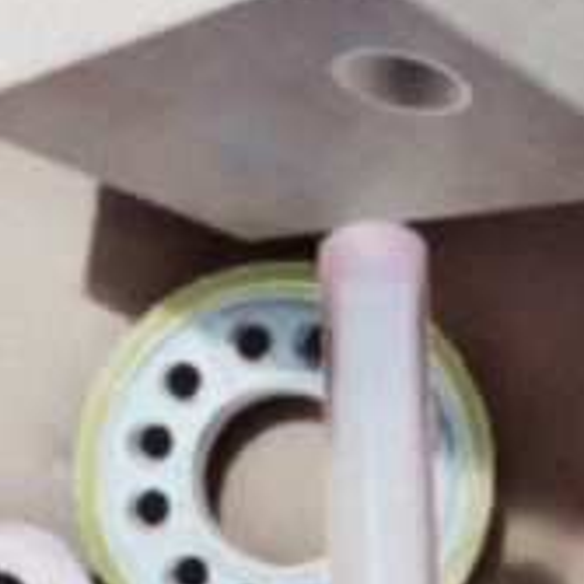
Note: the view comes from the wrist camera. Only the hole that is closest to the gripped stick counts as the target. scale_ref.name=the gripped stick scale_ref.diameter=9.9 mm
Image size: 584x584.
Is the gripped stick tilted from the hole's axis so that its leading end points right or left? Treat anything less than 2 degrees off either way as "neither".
left
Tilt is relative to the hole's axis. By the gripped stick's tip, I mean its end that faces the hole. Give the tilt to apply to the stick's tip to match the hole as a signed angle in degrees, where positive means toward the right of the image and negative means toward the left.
+12°
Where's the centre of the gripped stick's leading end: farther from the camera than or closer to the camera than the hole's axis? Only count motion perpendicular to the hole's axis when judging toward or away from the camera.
farther
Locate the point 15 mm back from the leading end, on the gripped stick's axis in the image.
(377, 400)
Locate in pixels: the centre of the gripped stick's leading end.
(372, 249)
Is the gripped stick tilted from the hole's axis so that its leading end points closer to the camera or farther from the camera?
farther
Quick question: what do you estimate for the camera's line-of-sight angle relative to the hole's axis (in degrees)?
69
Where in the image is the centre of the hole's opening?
(401, 83)
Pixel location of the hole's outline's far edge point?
(396, 107)
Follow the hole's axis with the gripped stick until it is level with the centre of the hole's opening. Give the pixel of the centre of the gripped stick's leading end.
(400, 101)
